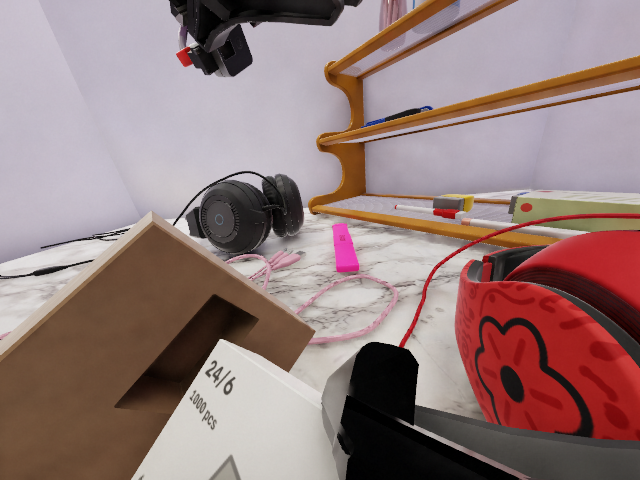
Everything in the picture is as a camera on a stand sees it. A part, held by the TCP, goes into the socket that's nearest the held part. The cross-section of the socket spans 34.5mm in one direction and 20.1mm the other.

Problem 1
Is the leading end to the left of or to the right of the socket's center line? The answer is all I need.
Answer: Left

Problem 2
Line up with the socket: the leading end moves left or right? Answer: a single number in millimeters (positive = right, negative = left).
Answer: 1.6

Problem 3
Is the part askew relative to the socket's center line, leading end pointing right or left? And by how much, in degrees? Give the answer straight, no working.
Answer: 12 deg left

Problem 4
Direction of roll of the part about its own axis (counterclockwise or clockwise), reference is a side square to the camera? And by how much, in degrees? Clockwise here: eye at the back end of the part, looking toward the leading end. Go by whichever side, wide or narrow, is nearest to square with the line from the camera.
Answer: 25 deg counterclockwise

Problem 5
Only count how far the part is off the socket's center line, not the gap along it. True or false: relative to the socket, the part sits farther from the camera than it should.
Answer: True

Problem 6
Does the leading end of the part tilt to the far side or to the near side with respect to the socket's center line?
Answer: Far side

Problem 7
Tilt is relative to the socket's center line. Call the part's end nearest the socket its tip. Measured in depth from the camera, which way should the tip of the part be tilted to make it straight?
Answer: Toward the camera

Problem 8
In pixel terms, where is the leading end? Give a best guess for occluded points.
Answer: (206, 409)

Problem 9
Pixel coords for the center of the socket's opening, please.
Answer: (199, 355)

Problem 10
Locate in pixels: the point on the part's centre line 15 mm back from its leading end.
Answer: (236, 448)

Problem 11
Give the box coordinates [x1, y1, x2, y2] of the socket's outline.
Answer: [112, 293, 259, 415]

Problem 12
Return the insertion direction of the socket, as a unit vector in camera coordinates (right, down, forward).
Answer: [-0.63, -0.21, 0.75]

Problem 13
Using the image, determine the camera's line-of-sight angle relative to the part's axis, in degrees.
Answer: 41

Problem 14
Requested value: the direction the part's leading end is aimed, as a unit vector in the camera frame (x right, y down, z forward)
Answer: [-0.77, 0.00, 0.64]

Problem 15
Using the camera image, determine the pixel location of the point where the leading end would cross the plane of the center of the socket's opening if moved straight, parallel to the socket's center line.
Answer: (195, 368)

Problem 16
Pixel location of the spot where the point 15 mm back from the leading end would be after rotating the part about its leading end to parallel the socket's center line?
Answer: (222, 473)
